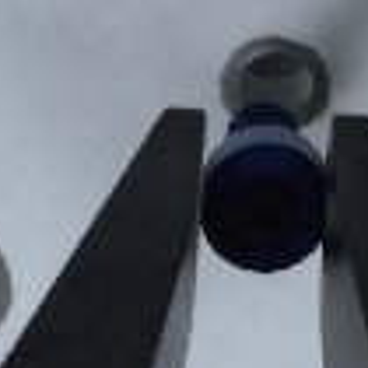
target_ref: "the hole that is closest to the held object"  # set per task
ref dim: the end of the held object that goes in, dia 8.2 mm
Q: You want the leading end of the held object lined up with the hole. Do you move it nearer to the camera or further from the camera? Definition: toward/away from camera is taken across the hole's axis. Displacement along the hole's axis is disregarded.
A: nearer
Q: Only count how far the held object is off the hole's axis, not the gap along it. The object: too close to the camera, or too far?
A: Too far
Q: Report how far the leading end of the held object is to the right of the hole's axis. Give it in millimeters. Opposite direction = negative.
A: -1.6
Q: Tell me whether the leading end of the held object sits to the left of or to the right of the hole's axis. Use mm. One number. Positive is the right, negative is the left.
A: -1.6
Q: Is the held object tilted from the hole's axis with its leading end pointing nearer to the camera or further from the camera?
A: further
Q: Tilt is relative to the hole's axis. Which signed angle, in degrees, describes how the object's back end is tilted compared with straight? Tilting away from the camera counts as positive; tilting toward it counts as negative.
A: -18°
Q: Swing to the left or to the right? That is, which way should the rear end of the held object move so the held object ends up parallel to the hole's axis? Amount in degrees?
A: 1 degree left
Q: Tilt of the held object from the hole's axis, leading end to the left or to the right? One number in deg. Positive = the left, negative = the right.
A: 1
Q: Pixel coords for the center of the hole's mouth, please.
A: (274, 86)
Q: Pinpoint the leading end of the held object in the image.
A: (262, 137)
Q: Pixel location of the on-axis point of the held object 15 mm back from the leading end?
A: (263, 170)
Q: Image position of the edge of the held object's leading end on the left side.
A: (225, 138)
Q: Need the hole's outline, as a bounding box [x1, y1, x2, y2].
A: [236, 52, 313, 119]
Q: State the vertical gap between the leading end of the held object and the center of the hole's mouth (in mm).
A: 3.8
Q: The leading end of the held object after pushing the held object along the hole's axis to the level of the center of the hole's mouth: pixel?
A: (261, 119)
